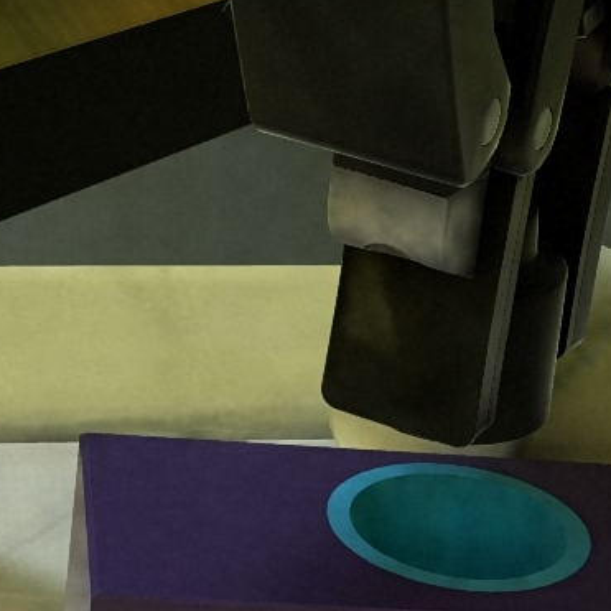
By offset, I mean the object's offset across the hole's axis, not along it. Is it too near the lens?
No

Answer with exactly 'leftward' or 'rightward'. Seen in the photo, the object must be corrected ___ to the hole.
rightward
